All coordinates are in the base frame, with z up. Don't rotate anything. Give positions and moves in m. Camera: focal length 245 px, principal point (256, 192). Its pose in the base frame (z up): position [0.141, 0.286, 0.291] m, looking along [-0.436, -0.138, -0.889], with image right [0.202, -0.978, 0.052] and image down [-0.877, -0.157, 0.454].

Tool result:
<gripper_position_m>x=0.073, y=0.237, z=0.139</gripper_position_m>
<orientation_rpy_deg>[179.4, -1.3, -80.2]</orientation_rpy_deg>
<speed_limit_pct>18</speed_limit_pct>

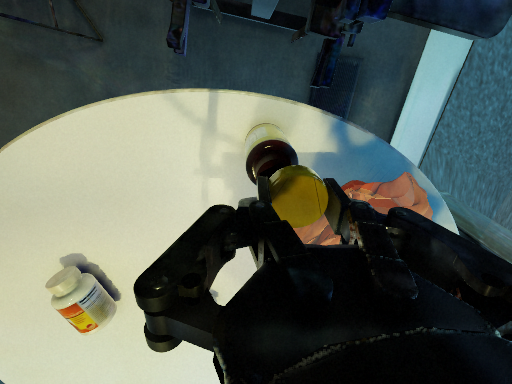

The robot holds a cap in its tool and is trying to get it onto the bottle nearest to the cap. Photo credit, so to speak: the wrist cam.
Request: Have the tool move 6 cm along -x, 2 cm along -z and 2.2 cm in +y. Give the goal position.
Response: x=0.013, y=0.259, z=0.119
